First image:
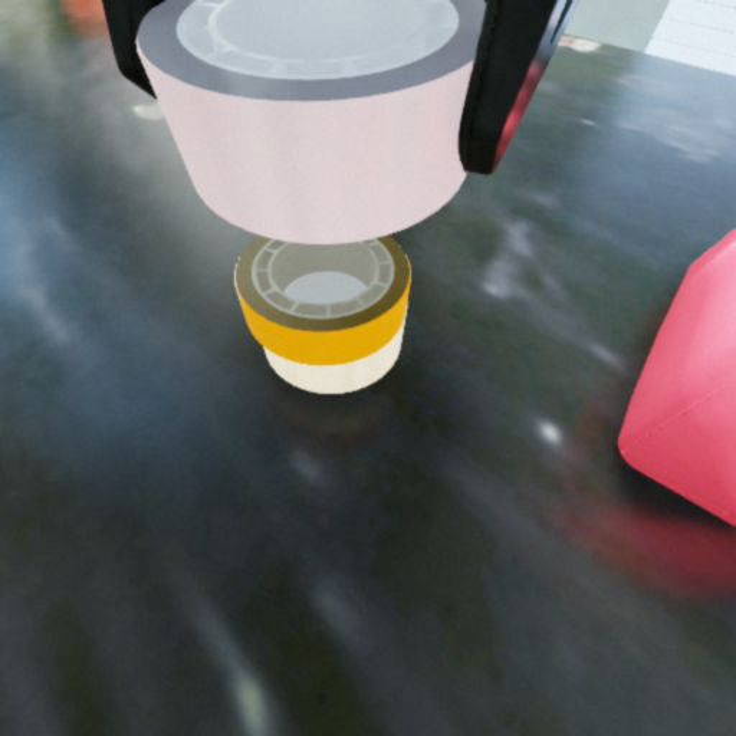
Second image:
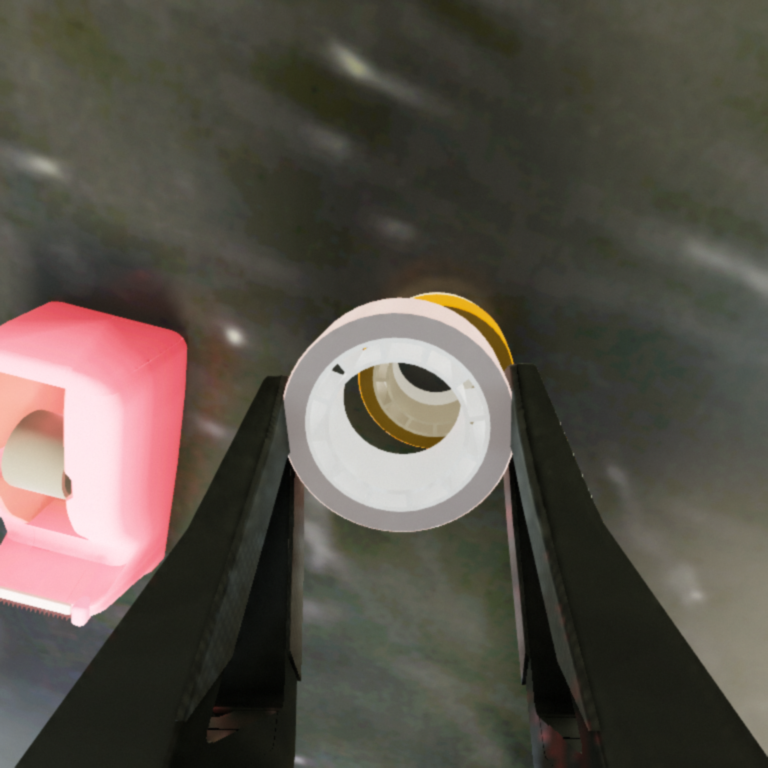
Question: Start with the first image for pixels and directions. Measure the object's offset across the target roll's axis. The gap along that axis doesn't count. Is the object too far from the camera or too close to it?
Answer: Too close to the camera, by 10.2 mm.

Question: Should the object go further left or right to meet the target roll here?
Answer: left

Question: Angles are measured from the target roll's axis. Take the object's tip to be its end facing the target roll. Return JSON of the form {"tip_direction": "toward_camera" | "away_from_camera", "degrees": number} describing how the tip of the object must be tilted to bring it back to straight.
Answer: {"tip_direction": "toward_camera", "degrees": 4.2}

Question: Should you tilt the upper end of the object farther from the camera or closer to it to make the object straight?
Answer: farther

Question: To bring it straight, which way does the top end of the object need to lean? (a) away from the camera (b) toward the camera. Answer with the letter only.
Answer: a

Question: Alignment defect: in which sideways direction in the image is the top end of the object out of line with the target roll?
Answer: Left

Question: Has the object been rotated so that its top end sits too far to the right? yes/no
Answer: no
